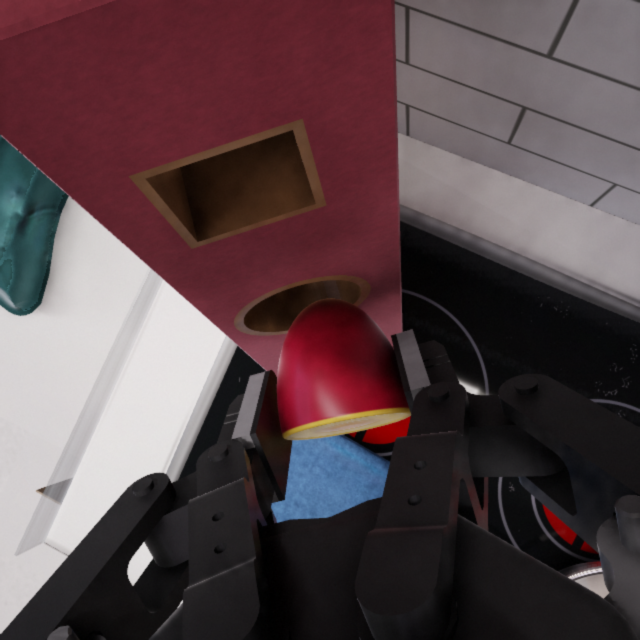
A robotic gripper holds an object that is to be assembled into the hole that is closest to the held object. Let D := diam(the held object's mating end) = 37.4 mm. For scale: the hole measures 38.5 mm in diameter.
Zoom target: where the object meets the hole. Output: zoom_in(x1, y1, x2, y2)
zoom_in(180, 190, 460, 470)
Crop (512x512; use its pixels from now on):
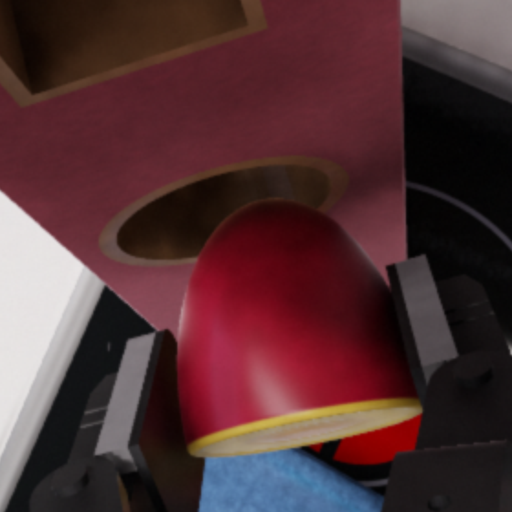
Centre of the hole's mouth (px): [225, 215]
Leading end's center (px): [263, 202]
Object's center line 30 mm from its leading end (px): [296, 374]
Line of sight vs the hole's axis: 70 degrees
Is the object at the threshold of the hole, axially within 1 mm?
Yes
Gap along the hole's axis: 0.6 mm
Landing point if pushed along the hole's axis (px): [262, 199]
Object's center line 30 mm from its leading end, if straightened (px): [313, 369]
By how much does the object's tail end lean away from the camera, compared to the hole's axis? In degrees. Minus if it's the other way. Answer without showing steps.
+1
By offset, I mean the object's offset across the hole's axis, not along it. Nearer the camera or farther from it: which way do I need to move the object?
Farther from it.
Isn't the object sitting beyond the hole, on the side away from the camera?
No
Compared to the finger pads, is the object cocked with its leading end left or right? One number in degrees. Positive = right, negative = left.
+3
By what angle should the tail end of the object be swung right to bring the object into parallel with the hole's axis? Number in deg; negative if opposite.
+5
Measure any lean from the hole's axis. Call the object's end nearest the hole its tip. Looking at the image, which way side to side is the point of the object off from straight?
Right
